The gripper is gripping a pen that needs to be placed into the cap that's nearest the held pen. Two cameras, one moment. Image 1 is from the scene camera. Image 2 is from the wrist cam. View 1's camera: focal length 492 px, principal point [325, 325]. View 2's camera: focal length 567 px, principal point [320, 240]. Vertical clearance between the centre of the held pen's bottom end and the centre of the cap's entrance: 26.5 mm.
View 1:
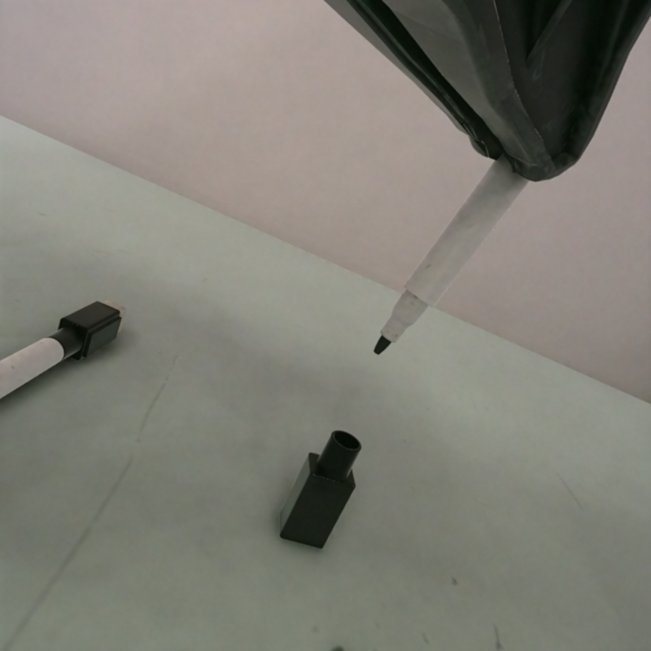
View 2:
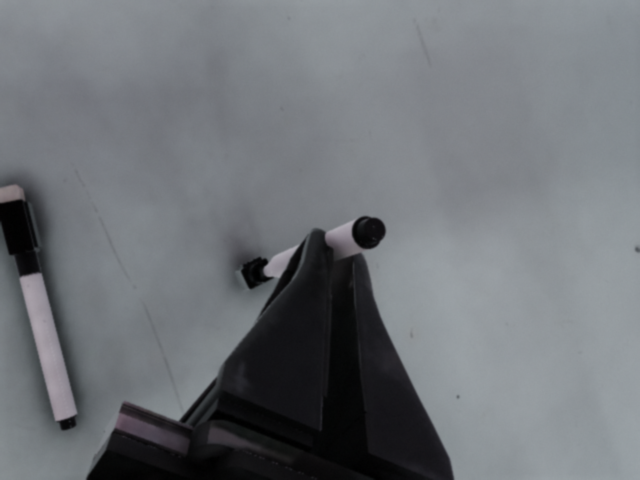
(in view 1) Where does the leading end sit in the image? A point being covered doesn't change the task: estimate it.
[375, 353]
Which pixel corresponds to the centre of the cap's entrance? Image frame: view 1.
[346, 440]
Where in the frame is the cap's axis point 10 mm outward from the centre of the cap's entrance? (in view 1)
[361, 410]
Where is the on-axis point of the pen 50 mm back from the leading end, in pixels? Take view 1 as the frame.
[501, 184]
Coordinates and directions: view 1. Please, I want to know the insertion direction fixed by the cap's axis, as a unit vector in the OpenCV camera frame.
[-0.39, 0.87, 0.30]
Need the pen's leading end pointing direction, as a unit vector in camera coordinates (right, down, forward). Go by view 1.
[-0.55, 0.79, 0.26]
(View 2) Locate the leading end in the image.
[264, 272]
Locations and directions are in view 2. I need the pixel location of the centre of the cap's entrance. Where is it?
[261, 272]
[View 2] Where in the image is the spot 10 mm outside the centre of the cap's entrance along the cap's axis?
[265, 271]
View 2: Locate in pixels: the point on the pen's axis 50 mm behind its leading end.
[315, 252]
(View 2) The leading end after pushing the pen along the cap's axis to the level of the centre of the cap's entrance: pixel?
[254, 275]
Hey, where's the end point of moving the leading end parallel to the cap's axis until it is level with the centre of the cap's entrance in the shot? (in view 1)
[334, 436]
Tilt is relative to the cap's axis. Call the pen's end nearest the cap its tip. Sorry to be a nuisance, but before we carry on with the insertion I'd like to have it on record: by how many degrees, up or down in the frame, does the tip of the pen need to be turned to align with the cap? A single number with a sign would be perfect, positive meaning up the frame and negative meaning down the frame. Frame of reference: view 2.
+4°
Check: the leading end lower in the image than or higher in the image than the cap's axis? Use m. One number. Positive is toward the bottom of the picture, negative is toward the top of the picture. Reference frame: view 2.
+0.002
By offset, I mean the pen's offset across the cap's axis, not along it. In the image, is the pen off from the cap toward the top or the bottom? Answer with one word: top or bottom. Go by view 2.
bottom
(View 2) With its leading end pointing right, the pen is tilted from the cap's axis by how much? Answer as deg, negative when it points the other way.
-9
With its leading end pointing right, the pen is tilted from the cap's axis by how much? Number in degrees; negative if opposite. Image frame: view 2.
-9
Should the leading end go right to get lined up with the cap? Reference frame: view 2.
yes
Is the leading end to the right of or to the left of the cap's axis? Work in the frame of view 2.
left
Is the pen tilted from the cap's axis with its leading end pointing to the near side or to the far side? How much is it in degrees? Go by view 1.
near side, 4 degrees
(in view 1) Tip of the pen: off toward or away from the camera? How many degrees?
Toward, 4°
